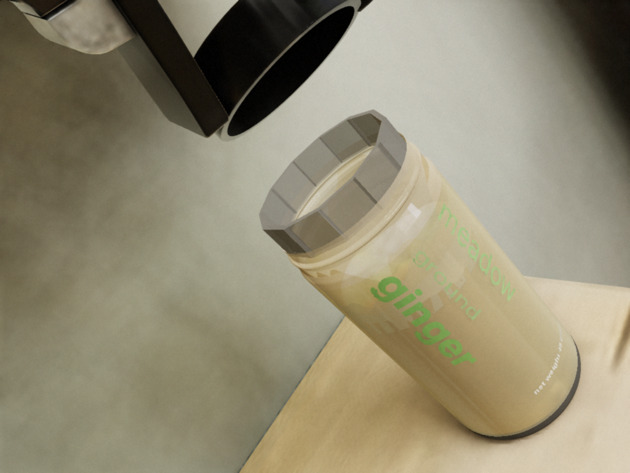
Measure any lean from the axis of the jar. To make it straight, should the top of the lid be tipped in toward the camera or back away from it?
It should be tipped 21.4 degrees in toward the camera.
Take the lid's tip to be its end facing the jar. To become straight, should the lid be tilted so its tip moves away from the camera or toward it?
It should be tilted so its tip moves away from the camera.
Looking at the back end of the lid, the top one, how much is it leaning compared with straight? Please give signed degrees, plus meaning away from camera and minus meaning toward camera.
+21.4°
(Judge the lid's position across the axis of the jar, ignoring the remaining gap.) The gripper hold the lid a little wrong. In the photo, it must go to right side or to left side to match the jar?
Left side
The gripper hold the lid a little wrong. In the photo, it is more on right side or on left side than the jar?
Right side
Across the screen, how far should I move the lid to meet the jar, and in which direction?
11 mm to the left
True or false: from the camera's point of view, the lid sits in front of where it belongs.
False
